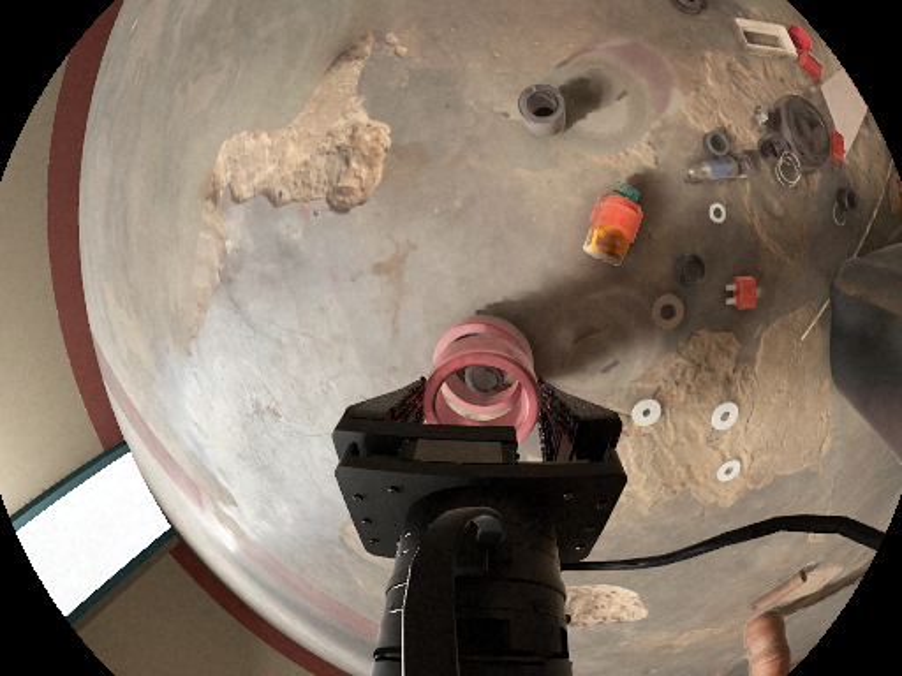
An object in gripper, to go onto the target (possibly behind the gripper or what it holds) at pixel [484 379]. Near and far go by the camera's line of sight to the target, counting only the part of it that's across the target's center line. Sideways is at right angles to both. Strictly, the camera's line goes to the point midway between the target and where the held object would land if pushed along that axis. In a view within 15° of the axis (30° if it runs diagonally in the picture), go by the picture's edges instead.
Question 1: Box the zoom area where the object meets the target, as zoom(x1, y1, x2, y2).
zoom(380, 300, 560, 480)
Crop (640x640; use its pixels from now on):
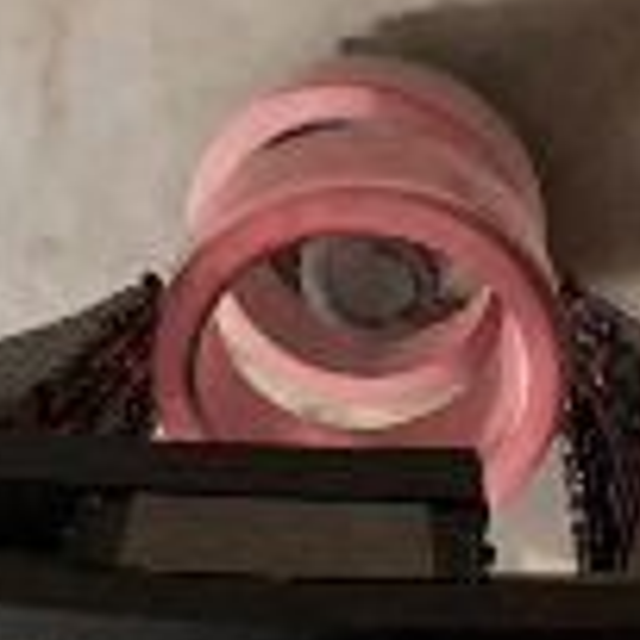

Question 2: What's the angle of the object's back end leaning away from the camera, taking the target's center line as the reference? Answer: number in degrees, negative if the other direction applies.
-6

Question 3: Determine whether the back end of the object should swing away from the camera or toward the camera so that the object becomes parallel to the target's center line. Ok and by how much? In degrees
away, 6 degrees

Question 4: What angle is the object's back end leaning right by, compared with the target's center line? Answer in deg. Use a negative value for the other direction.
13

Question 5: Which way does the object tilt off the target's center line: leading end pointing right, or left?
left

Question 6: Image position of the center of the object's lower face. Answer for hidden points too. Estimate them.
(361, 304)

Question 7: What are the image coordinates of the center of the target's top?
(369, 283)

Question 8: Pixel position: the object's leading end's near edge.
(445, 142)

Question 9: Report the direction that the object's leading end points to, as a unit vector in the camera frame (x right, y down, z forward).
[0.09, -0.32, 0.94]

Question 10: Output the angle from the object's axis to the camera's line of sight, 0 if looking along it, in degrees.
27 degrees

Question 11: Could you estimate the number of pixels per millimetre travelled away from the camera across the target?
4.5

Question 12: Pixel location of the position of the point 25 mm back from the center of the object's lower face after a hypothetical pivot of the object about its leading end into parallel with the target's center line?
(323, 370)

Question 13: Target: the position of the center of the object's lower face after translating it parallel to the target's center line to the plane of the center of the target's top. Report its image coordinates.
(372, 284)
